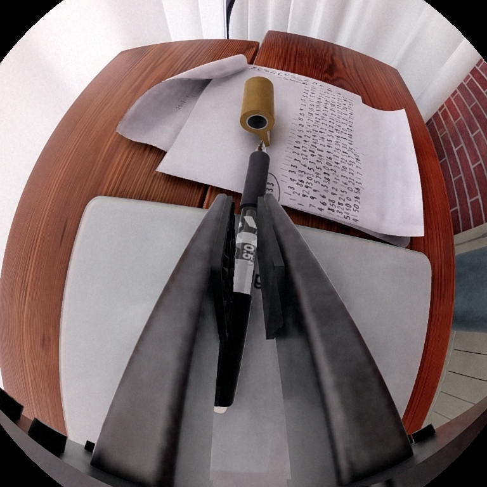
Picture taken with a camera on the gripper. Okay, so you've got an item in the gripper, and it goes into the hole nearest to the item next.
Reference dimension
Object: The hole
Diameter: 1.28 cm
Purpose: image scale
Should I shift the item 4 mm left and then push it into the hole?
Not yet. Tilt the item's back end 5° right and 8° farther from the camera, pivoting on its leading end. Then make that move, and guide it straight in.
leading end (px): x=262, y=139
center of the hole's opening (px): x=257, y=122
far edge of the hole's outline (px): x=257, y=128
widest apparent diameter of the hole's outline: 19 px
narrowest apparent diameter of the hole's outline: 13 px
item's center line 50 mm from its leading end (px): x=252, y=205
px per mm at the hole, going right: 1.5
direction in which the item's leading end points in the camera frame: [0.15, -0.92, 0.36]
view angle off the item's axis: 40°
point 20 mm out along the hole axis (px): x=256, y=143
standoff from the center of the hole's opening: 16 mm
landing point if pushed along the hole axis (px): x=263, y=122
